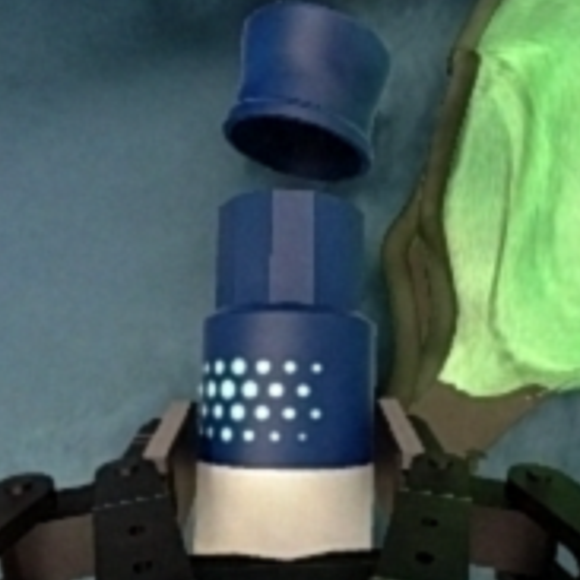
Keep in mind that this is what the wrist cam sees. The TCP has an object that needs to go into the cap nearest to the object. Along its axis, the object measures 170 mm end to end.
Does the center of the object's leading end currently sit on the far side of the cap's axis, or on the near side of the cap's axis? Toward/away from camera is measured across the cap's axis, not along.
near side

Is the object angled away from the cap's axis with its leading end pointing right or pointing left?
left

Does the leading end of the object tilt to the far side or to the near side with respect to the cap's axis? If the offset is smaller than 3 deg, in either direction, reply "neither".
far side

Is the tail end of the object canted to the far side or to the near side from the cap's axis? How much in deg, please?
near side, 5 deg
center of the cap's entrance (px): [297, 152]
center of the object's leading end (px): [291, 216]
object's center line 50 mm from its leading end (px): [287, 391]
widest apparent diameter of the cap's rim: 138 px
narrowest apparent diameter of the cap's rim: 51 px
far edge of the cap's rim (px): [292, 174]
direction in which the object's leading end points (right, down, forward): [0.02, -1.00, 0.04]
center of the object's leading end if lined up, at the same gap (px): [280, 228]
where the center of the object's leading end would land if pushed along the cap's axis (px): [309, 131]
